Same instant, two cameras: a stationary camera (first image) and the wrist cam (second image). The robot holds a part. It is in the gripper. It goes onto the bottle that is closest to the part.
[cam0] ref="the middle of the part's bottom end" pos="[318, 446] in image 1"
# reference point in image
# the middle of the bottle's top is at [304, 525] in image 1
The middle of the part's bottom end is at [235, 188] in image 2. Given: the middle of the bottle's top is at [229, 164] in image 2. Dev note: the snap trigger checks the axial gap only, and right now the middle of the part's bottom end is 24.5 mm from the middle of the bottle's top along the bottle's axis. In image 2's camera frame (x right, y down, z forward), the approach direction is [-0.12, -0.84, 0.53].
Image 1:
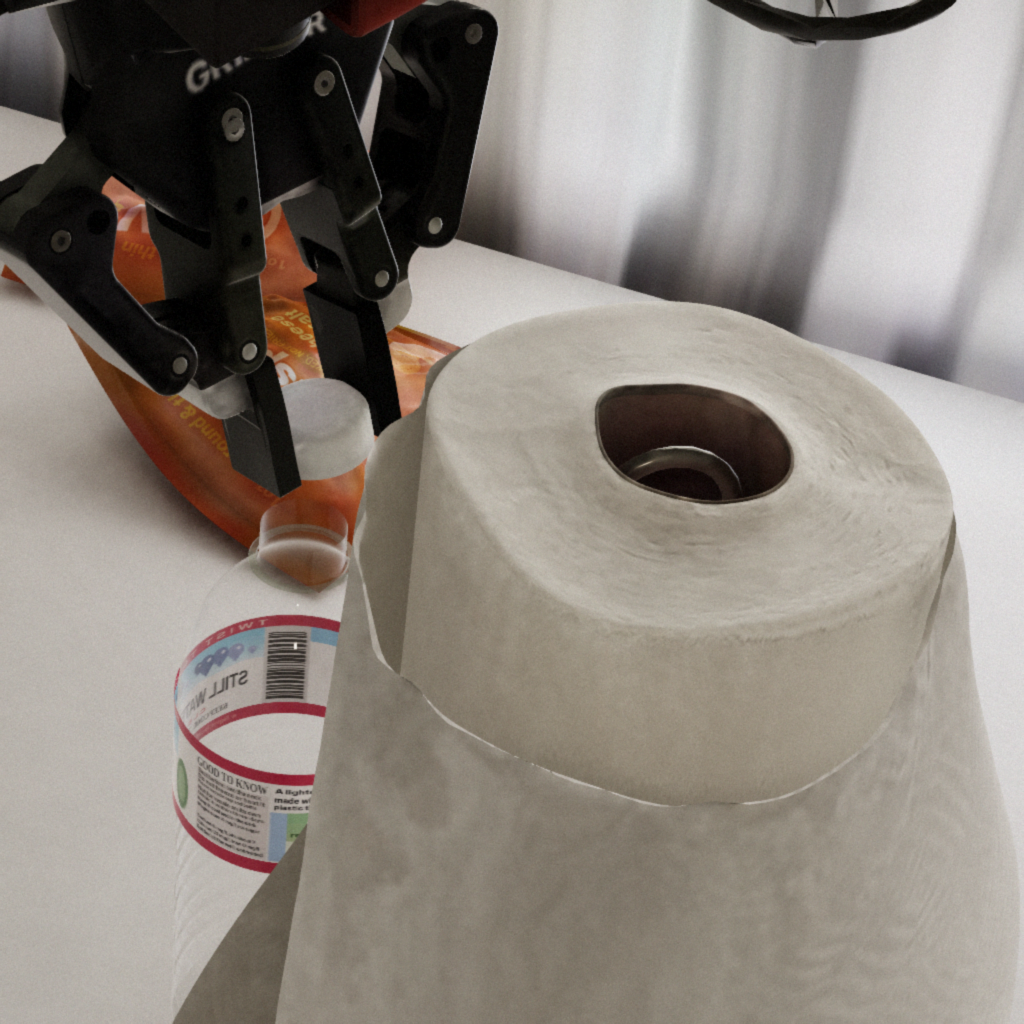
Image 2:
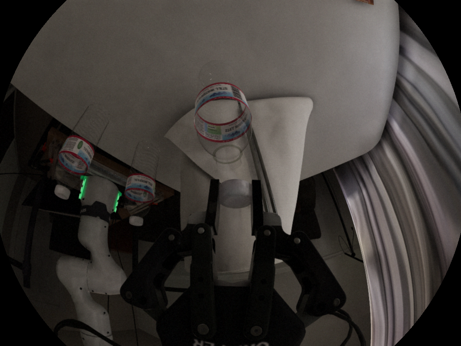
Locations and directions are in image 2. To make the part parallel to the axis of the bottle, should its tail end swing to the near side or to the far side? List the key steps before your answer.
If it were straight, the part would be seen about 64° from end-on
It's seen about 58° from end-on
Its tail end leans 64 - 58 = 6° to the near side, so its leading end points to the far side
Answer: far side
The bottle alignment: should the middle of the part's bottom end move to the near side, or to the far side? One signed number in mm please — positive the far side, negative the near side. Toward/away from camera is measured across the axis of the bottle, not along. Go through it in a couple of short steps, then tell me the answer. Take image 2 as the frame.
Image 2: leading end at [235, 188], bottle at [229, 164]
Image 1: leading end at [318, 446], bottle at [304, 525]
Let g be the gap along the axis, d the offset away from image 2's camera, and s the offset to the right in image 2
s ≈ 2.6 mm
In image 2 it looks 20.4 mm out along the axis: 0.82 g + 0.58 d - 0.01 s = 20.4
In image 1 it looks 20.0 mm out along the axis: 0.79 g - 0.46 d + 0.42 s = 20.0
Solving: g = 24.4 mm, d = 0.8 mm
Answer: -0.8
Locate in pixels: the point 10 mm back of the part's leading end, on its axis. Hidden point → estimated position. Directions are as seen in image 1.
[313, 414]
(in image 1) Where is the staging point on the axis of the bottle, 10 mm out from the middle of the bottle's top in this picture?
[305, 494]
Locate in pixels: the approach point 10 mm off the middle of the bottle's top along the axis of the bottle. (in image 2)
[230, 173]
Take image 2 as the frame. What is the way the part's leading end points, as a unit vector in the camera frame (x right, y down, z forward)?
[0.03, -0.80, 0.61]
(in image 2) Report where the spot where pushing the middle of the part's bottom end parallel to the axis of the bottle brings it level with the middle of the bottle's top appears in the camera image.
[232, 164]
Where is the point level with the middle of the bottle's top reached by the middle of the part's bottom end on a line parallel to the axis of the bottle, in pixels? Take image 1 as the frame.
[313, 523]
